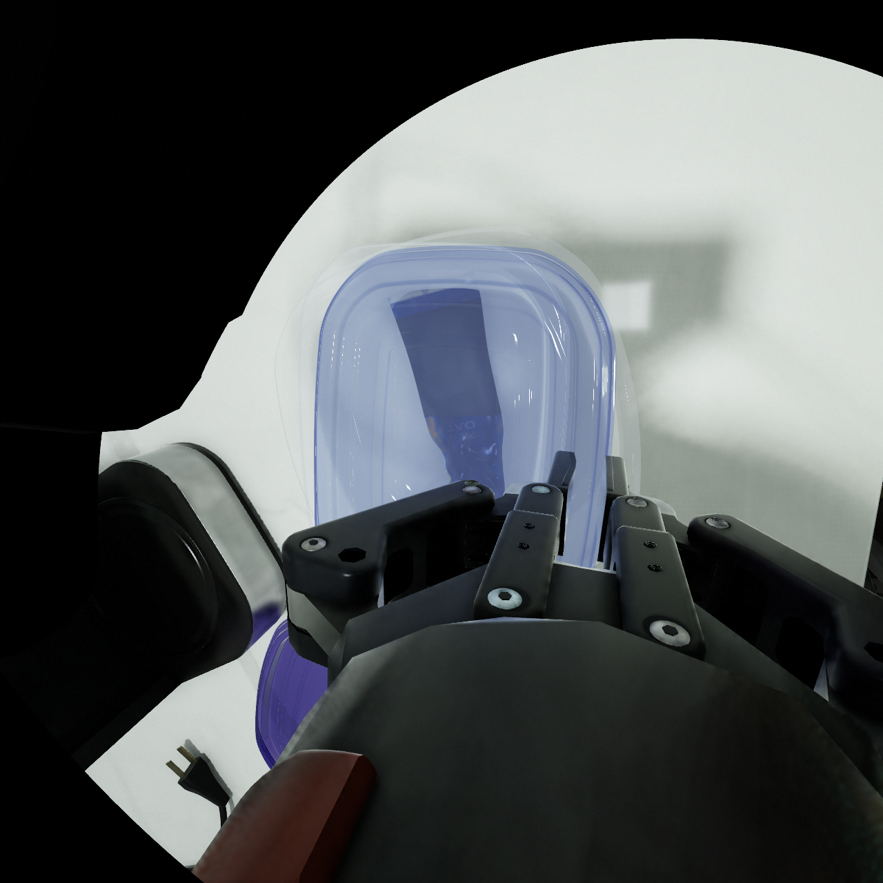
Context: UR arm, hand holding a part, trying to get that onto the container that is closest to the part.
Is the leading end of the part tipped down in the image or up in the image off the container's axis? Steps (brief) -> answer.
Leading end at [446, 462]
10 mm back along its center line: [437, 468]
If it were straight, that would be at [439, 470]
The difference has a component of 1.9 px up in the image
At about 2.51 px/mm, that's 1.9 / 2.51 = 0.8 mm
Its rear end leans asin(0.8 / 10) = 5° that way, so its leading end points down in the image
=> down
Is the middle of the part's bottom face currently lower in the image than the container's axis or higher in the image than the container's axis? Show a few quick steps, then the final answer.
Leading end at [446, 462], container at [419, 439]
Gap along the axis ≈ 8.9 mm
Pushed straight on, it lands at [452, 456]
Its miss has a component of 14.4 px down in the image
Scale that way ≈ 2.31 px/mm
Offset = 14.4 / 2.31 = 6.2 mm
=> lower
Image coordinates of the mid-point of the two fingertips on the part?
[586, 479]
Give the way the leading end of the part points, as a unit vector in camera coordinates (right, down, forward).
[0.34, -0.17, 0.92]
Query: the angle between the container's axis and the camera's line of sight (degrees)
24 degrees
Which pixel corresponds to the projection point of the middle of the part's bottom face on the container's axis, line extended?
[411, 444]
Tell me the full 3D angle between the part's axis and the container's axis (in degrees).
5 degrees
